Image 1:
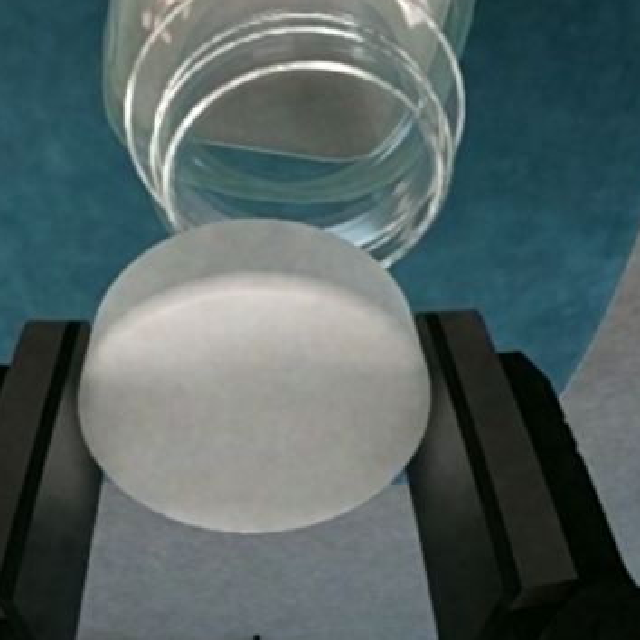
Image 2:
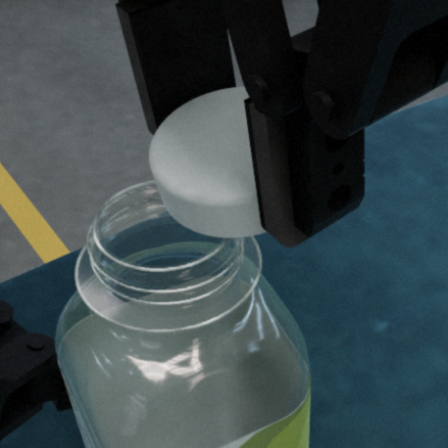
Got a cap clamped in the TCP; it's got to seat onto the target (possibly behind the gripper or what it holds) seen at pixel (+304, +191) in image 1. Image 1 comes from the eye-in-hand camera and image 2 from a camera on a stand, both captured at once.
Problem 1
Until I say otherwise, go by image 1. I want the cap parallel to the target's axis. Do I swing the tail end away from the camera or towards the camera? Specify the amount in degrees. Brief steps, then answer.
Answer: If it were straight, the cap would be seen about 50° from end-on
It's seen about 39° from end-on
Its tail end leans 50 - 39 = 11° towards the camera, so its leading end points away from the camera
Answer: Away, 11°
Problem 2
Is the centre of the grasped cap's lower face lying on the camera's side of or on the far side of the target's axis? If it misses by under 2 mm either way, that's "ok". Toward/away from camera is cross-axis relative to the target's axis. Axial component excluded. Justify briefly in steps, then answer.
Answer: Image 1: leading end at (253, 361), target at (304, 191)
Image 2: leading end at (244, 175), target at (164, 221)
Let g be the gap along the axis, d the offset away from image 1's camera, and s the offset to the right in image 1
s ≈ -7.0 mm
In image 1 it looks 19.4 mm out along the axis: 0.59 g + 0.8 d + 0.06 s = 19.4
In image 2 it looks 19.3 mm across the axis (right is positive): 0.86 d - 0.5 s = 19.3
Solving: g = 8.7 mm, d = 18.4 mm
Answer: Far side
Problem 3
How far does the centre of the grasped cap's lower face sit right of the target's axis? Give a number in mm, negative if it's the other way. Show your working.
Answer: Leading end at (253, 361), target at (304, 191)
Gap along the axis ≈ 8.7 mm
Pushed straight on, it lands at (252, 310)
Its miss has a component of 58.6 px left
Scale that way ≈ 8.35 px/mm
Offset = 58.6 / 8.35 = 7.0 mm
Answer: -7.0
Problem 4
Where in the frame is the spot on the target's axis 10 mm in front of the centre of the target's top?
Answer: (311, 250)
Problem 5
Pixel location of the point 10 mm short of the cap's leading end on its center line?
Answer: (254, 419)
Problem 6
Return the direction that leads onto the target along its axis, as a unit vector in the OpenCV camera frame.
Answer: [0.05, -0.59, 0.80]
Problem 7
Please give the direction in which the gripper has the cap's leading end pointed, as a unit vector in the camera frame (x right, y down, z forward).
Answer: [0.05, -0.43, 0.90]
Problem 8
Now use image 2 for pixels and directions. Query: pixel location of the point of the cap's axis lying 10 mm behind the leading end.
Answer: (235, 144)
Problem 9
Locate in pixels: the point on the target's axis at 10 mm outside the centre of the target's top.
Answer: (159, 188)
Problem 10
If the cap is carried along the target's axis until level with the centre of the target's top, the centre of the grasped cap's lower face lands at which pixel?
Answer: (245, 203)
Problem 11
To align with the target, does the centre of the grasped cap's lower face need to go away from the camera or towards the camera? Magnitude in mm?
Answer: Towards, 4.4 mm
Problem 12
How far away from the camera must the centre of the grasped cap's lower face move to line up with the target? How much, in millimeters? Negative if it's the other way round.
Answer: -4.4
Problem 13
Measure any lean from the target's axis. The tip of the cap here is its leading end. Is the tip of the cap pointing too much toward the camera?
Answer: No
